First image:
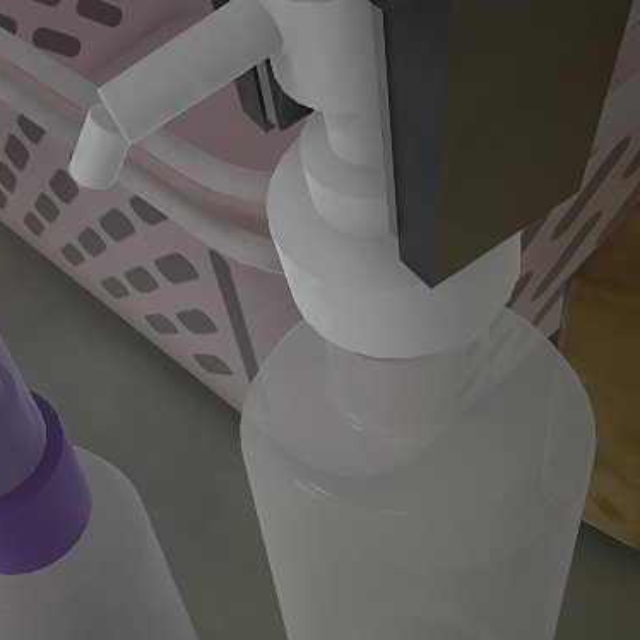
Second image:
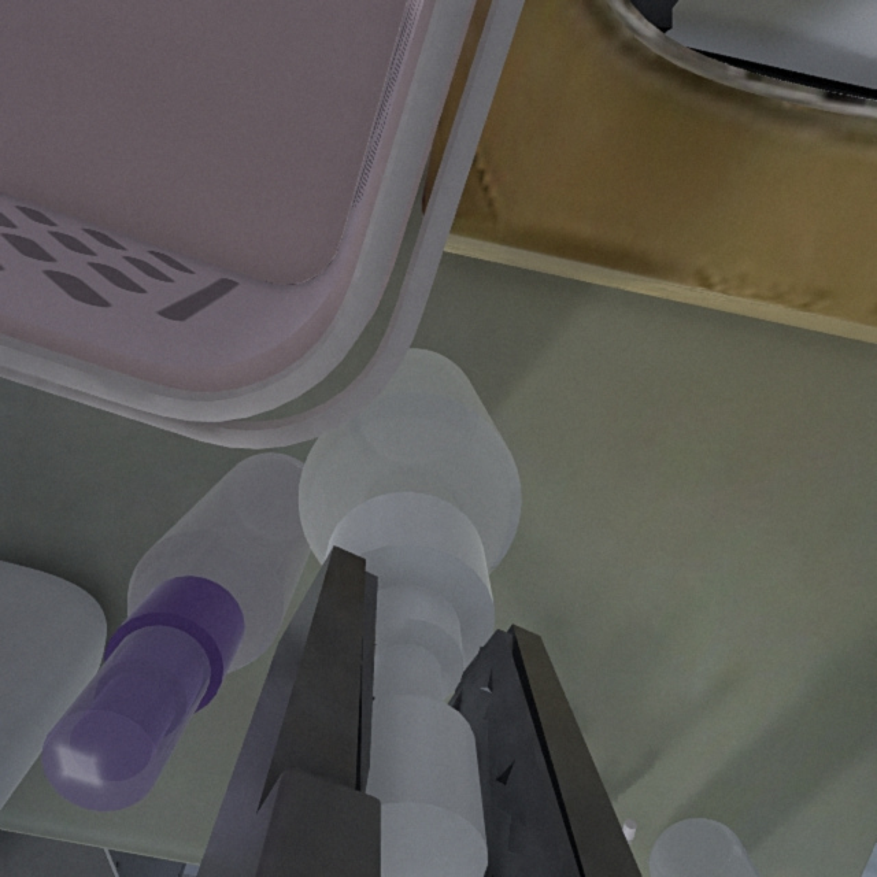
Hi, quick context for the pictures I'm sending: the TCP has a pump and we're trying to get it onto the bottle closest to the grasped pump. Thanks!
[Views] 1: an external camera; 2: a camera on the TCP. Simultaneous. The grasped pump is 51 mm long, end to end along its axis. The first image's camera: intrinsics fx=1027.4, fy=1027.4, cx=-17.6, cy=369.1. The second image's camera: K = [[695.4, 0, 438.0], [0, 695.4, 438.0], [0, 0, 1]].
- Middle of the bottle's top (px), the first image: [406, 368]
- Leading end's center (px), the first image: [400, 264]
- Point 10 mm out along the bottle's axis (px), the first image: [404, 319]
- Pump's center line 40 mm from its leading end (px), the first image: [342, 28]
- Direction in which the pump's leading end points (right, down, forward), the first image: [0.45, 0.43, 0.79]
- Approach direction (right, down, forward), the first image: [0.32, 0.60, 0.74]
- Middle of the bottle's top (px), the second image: [410, 522]
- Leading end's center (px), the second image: [405, 560]
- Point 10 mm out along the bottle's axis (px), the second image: [409, 542]
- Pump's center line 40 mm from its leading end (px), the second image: [395, 775]
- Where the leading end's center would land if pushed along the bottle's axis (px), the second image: [407, 520]
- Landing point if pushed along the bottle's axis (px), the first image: [403, 364]
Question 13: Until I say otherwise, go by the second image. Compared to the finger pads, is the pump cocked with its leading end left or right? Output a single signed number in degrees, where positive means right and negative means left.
1
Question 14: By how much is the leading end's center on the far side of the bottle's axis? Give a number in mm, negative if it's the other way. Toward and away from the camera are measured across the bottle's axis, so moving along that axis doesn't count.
-0.5
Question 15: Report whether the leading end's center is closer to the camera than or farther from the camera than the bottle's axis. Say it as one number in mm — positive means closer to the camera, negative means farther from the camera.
0.5
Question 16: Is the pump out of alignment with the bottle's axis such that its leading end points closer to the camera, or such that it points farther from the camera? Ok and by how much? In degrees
Closer, 12°
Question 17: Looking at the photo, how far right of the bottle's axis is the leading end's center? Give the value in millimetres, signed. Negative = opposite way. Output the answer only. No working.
-0.5
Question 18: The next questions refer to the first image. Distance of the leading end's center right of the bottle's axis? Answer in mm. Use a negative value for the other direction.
-0.3
